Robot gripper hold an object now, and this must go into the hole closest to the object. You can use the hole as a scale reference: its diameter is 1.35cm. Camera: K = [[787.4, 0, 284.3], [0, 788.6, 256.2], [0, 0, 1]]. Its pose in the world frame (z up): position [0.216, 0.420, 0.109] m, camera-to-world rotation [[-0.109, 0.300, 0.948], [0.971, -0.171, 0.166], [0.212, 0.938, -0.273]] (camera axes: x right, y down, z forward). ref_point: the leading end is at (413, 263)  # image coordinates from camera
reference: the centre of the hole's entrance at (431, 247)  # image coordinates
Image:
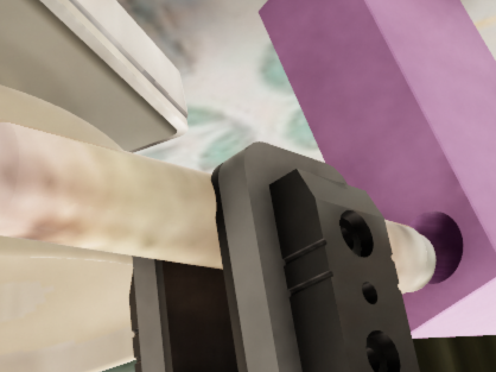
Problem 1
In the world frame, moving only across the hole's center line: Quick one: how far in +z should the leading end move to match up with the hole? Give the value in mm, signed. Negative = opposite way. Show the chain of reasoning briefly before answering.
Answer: Move down in the image ≈ -3.2 mm, along [0.32, -0.25, 0.91]
Move away from the camera ≈ -2.1 mm, along [0.72, -0.56, -0.41]
z: -3.2 × 0.91 + -2.1 × -0.41 = -2.1 mm
So: -2.1
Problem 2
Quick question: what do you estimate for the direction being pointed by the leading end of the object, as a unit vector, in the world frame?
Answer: [0.64, 0.76, 0.07]
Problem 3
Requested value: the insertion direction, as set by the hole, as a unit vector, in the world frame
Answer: [0.61, 0.79, 0.00]
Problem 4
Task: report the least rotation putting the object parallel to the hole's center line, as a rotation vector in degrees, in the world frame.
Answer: [-3, 2, 2]
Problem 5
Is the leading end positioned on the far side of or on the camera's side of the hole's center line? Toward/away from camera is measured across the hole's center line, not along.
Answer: Far side
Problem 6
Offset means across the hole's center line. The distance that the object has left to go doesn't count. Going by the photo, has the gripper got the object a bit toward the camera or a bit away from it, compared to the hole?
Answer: A bit away from the camera, 2.1 mm.
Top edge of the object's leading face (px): (417, 233)
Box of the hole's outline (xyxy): [401, 211, 463, 283]
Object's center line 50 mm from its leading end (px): (208, 220)
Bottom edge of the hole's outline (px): (428, 284)
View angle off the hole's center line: 34°
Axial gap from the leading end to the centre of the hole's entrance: 2.2 mm
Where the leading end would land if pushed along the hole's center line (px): (420, 263)
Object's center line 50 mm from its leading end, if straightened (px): (203, 247)
